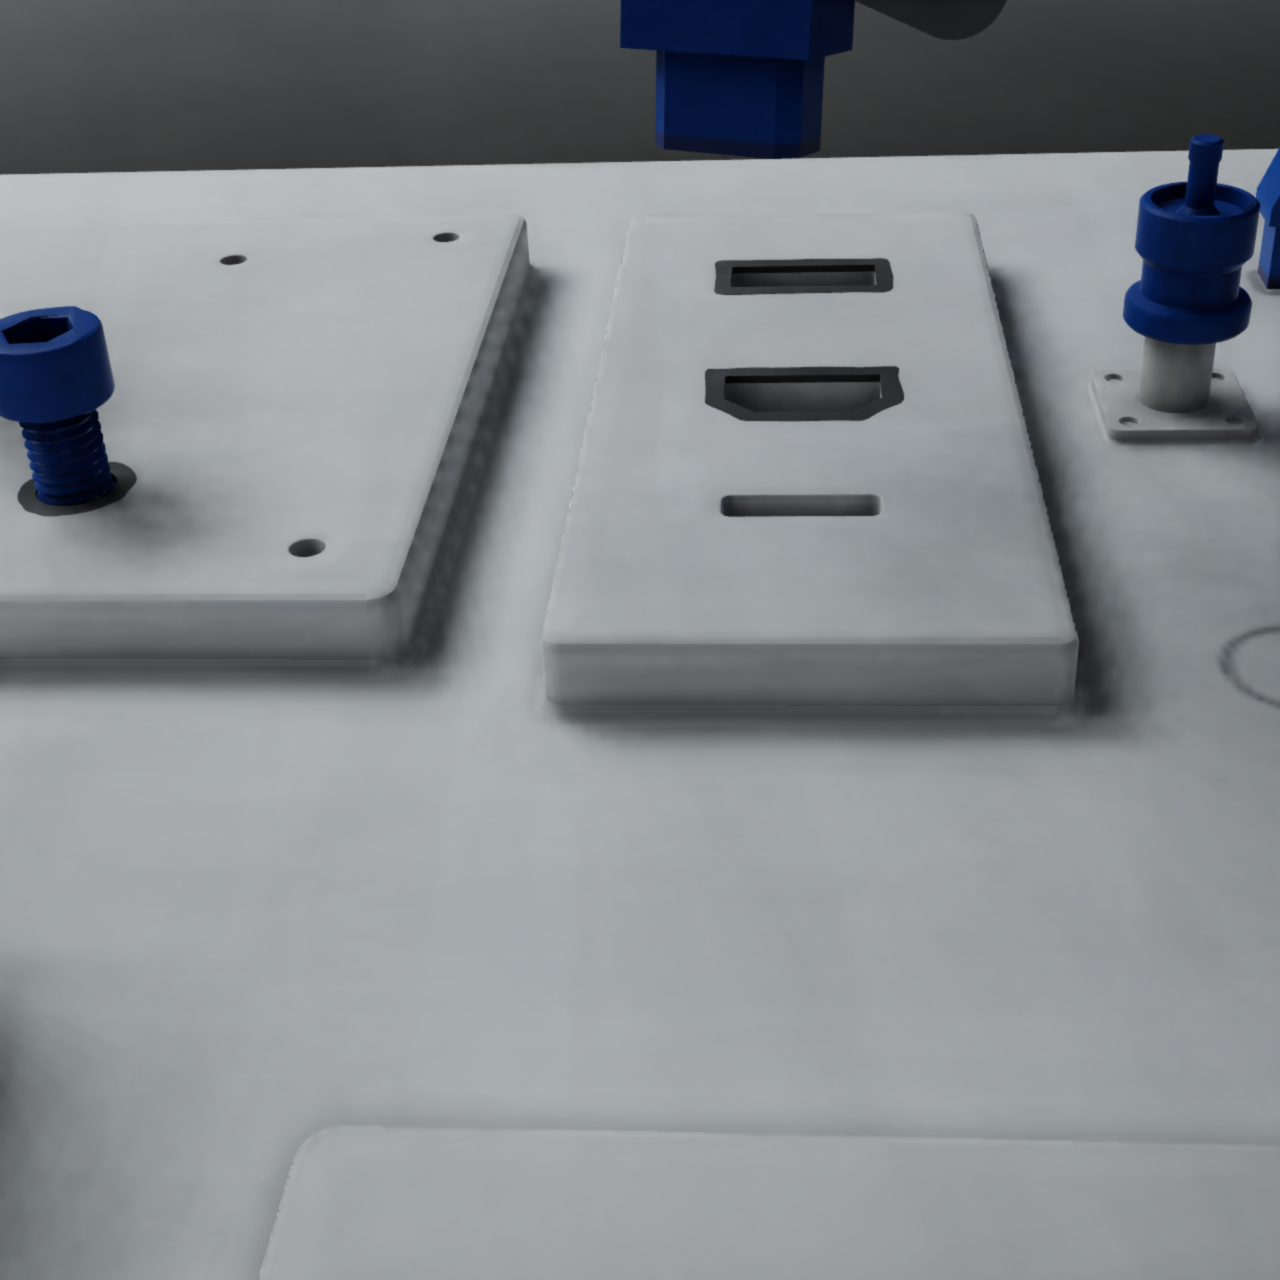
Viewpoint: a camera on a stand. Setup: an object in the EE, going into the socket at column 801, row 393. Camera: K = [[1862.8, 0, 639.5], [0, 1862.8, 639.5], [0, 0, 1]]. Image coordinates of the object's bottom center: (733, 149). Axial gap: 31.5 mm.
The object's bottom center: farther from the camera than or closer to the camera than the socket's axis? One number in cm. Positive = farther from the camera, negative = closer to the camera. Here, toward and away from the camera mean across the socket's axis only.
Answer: -0.74

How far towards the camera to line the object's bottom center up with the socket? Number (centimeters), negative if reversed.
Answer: -0.74

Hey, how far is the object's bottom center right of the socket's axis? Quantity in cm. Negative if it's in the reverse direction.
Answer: -0.74

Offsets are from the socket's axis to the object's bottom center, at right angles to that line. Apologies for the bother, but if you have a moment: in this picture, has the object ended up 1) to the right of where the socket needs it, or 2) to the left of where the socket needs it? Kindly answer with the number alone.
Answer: 2

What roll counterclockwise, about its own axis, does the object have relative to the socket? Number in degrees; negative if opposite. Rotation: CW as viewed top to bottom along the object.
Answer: -22

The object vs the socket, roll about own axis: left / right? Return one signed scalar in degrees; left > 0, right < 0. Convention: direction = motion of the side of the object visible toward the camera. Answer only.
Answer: 22

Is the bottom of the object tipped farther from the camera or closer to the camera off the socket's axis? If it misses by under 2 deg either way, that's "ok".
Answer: Closer

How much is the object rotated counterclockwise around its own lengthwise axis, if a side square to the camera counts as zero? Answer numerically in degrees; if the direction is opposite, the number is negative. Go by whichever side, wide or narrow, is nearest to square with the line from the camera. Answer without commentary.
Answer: -24

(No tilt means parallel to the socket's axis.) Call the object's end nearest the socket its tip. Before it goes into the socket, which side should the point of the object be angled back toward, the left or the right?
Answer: It should be angled back toward the right.

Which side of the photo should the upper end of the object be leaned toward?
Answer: The left.

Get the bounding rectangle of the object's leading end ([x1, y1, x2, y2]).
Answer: [657, 139, 820, 158]

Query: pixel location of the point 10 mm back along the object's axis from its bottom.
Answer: (736, 49)

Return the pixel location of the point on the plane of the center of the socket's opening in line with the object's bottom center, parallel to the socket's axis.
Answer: (737, 421)

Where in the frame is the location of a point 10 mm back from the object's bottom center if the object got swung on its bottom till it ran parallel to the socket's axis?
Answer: (731, 52)

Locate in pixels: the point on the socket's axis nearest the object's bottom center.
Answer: (802, 126)
